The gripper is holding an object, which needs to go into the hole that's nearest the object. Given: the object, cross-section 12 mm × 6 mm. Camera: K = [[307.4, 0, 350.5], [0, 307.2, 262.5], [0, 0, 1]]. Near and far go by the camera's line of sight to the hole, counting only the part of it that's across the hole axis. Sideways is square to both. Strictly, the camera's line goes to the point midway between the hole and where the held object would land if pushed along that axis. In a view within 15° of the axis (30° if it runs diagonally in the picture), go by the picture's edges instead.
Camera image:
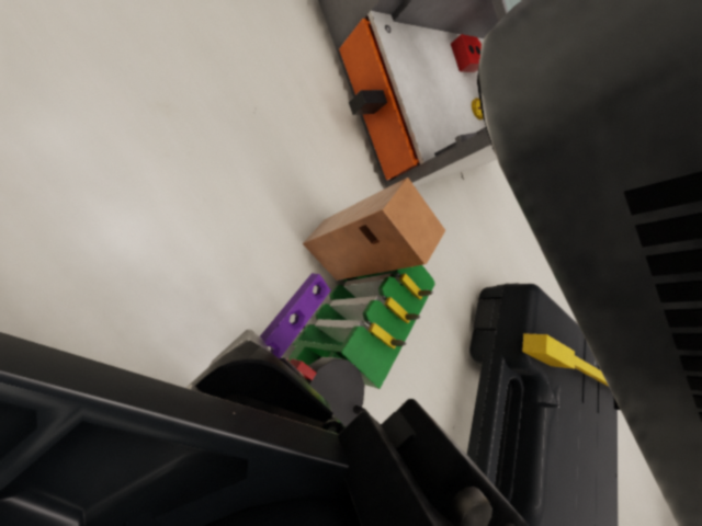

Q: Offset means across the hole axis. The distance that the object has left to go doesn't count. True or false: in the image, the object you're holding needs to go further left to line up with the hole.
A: False
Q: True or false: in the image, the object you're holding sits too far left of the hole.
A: True
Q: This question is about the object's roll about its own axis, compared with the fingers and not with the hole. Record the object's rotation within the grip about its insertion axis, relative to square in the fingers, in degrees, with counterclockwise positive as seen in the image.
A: -15.3°
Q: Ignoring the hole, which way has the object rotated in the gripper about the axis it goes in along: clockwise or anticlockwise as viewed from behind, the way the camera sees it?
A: clockwise
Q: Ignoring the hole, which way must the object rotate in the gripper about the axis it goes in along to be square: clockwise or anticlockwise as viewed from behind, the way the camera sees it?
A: anticlockwise
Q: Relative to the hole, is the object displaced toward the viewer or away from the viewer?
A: Away from the viewer
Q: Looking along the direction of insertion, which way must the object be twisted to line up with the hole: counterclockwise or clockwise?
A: counterclockwise
